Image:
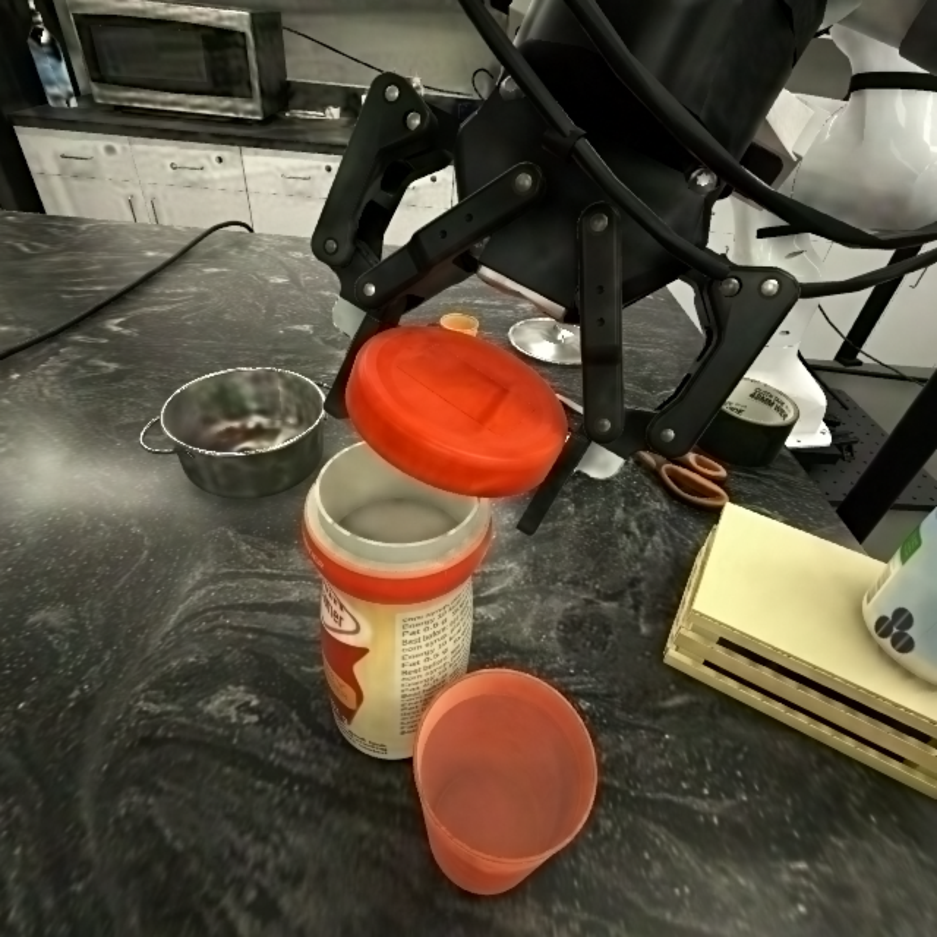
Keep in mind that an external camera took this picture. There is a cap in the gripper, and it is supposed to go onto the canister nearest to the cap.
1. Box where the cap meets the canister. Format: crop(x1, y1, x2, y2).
crop(170, 230, 690, 750)
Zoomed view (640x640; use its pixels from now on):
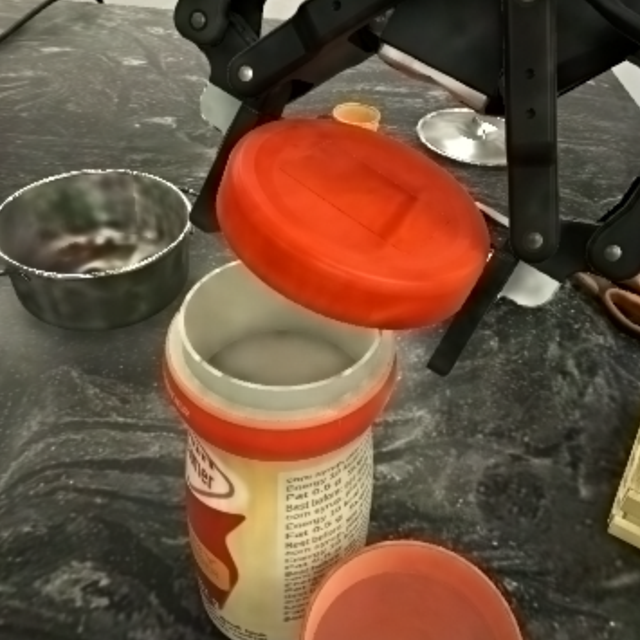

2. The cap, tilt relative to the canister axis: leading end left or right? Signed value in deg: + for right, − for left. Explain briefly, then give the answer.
Leading end at (350, 231)
10 mm back along its center line: (362, 202)
If it were straight, that would be at (353, 200)
The difference has a component of 9.6 px right
At about 3.75 px/mm, that's 9.6 / 3.75 = 2.6 mm
Its top leans asin(2.6 / 10) = 15° that way, so its leading end points left
Answer: -15

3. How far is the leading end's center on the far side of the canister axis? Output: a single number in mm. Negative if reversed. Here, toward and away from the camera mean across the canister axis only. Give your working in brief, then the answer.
Leading end at (350, 231), canister at (283, 314)
Gap along the axis ≈ 37.9 mm
Pushed straight on, it lands at (341, 332)
Its miss has a component of 15.1 px closer to the camera
Scale that way ≈ 2.14 px/mm
Offset = 15.1 / 2.14 = 7.1 mm
Answer: -7.1

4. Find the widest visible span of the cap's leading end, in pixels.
271

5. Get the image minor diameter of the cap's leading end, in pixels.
154

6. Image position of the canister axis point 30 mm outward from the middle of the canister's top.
(284, 236)

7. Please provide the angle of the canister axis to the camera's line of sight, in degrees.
48

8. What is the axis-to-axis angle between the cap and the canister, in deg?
15
